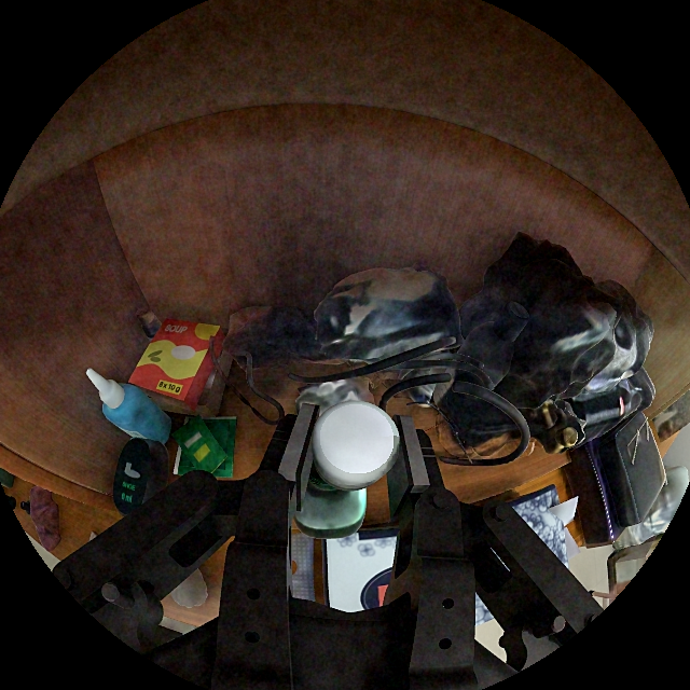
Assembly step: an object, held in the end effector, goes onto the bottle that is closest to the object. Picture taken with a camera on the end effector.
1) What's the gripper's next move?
Shift the object 9.0 mm left. Then slide it straight on.
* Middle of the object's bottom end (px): [350, 455]
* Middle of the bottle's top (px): [328, 460]
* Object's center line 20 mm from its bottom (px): [356, 441]
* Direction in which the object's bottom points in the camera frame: [-0.08, 0.63, 0.77]
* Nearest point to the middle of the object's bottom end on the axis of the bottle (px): [328, 455]
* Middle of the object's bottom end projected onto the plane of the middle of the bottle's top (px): [348, 459]
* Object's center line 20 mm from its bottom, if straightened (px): [355, 440]
